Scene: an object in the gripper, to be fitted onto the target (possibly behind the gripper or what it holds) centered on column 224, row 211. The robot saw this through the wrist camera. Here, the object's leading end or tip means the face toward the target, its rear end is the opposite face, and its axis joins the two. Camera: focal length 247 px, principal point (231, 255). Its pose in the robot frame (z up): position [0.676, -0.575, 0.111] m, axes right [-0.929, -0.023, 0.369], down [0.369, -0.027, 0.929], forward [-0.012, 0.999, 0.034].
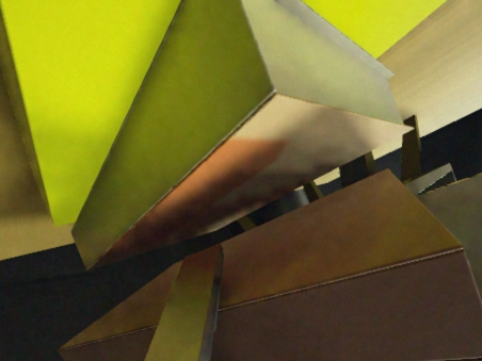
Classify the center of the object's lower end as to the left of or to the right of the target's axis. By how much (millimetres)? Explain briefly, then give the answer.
Leading end at (219, 260), target at (224, 211)
Gap along the axis ≈ 36.6 mm
Pushed straight on, it lands at (203, 219)
Its miss has a component of 22.4 px left
Scale that way ≈ 1.2 px/mm
Offset = 22.4 / 1.2 = 18.7 mm
Final answer: 18.7 mm left
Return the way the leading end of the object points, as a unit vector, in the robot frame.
[0.13, -0.16, -0.98]
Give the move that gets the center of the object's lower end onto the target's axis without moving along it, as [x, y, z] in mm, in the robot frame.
[-18.6, -1.2, 0.0]
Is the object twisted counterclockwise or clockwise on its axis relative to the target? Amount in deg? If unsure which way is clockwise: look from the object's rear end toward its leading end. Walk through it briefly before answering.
Across its leading end, its midline runs from (130, 296) to (406, 186)
Matched to the target, that would run from (154, 279) to (407, 206)
So it's rolled about 16° clockwise
Final answer: 16° clockwise
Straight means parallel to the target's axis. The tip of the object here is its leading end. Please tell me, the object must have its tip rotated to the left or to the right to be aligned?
To the right.
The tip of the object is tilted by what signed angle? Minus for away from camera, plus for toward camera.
+9°
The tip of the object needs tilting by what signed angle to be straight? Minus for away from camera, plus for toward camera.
-9°
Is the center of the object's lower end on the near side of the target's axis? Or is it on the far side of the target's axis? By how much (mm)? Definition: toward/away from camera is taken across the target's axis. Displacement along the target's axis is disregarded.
Can't tell exactly from this view: somewhere between 4.0 mm to the near side and 20.0 mm to the far side. I'd look again from closer, or from another side.
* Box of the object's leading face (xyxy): [56, 168, 463, 350]
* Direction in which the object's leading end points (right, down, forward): [-0.48, -0.86, -0.19]
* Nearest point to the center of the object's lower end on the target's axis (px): (240, 252)
